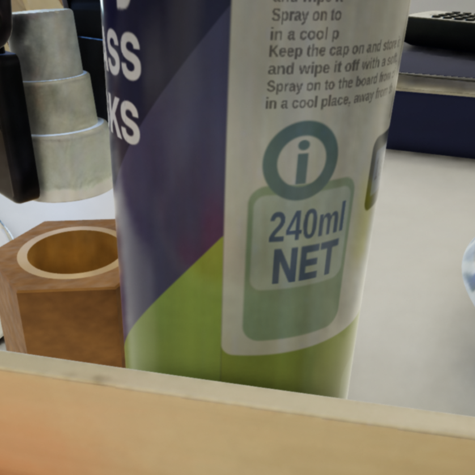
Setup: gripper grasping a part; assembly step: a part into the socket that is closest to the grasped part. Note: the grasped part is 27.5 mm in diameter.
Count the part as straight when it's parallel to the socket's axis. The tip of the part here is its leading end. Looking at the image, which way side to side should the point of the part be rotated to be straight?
Left
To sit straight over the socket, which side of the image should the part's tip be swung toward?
Left
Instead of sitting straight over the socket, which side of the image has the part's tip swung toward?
Right
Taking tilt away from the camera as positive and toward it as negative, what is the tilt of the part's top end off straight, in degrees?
+3°
